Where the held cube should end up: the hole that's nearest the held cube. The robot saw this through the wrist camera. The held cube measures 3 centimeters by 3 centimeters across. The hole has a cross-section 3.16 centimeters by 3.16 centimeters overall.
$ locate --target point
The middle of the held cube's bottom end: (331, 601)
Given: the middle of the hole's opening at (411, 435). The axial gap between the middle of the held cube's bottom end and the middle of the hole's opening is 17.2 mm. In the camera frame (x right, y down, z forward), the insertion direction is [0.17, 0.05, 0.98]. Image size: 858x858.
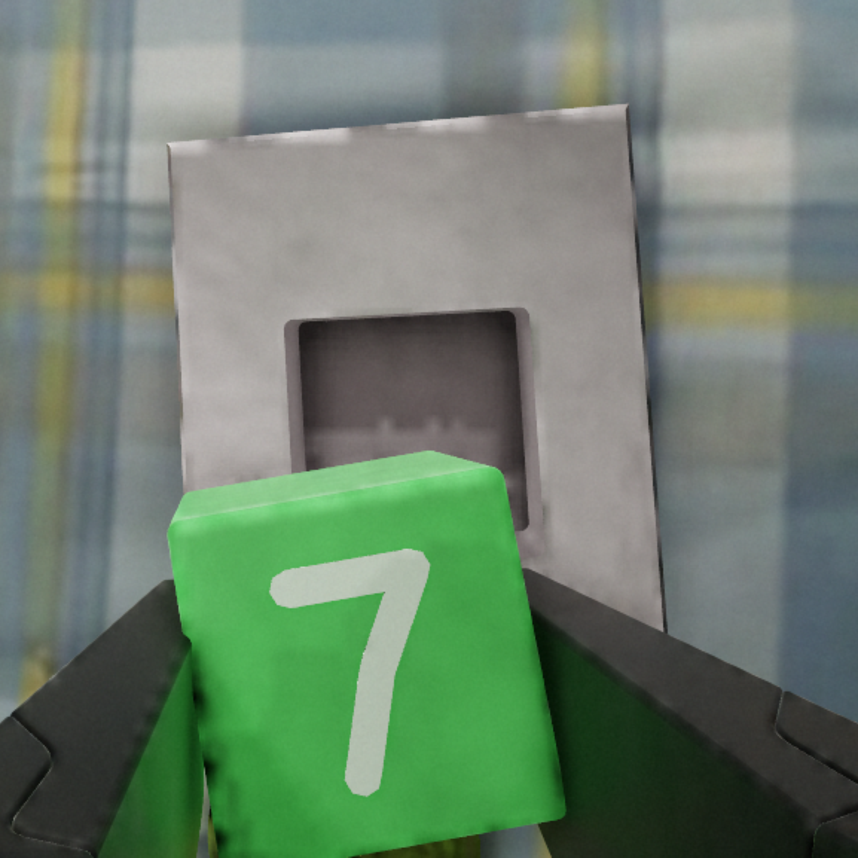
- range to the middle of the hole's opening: 13.8 cm
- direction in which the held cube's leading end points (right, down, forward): [0.00, 0.10, 0.99]
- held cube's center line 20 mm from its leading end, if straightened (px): (315, 654)
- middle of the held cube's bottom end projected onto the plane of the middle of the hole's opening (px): (341, 568)

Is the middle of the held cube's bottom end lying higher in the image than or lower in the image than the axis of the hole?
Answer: lower

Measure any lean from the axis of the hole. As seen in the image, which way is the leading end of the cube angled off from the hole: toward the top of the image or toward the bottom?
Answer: bottom

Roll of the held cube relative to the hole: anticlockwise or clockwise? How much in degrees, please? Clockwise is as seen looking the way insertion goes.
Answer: anticlockwise, 7°

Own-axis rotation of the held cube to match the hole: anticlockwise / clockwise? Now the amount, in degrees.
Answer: clockwise, 7°

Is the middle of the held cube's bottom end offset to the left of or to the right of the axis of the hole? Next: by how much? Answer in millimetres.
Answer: left, 9.1 mm

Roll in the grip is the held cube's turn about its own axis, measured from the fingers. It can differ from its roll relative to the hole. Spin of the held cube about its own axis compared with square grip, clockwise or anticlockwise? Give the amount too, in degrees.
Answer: anticlockwise, 8°

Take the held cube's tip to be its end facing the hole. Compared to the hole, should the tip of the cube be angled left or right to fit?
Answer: Right.

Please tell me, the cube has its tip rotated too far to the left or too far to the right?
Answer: Too far to the left.
